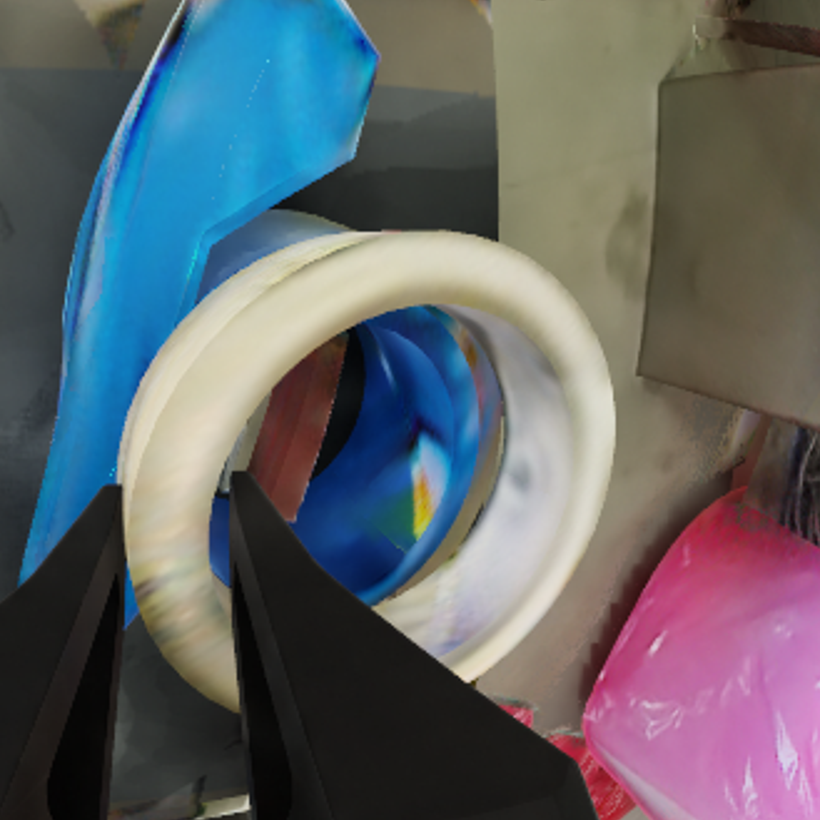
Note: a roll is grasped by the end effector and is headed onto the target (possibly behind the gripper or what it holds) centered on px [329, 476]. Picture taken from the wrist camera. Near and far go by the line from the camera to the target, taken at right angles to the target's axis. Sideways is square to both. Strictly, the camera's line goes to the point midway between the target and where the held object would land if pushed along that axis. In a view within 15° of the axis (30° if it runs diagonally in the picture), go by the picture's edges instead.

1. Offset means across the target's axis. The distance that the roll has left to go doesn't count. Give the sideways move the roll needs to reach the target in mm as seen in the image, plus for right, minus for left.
-6.2 mm
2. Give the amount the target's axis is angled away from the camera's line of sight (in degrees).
33°
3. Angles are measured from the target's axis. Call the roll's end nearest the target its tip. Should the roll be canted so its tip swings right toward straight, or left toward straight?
Right
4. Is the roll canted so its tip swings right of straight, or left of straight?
Left
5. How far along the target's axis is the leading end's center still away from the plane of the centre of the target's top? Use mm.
16.4 mm
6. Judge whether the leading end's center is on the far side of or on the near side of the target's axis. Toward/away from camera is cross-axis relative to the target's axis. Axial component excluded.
Near side
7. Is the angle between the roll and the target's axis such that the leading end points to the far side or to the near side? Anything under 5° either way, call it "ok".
ok
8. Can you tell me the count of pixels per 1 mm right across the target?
4.4
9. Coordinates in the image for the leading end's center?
(361, 466)
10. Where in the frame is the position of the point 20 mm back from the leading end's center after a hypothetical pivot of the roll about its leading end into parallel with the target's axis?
(406, 507)
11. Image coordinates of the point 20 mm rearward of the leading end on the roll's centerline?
(411, 500)
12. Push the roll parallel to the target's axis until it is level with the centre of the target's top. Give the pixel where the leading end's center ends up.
(331, 439)
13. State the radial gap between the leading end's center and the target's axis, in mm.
9.4 mm
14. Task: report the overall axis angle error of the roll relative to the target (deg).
4°
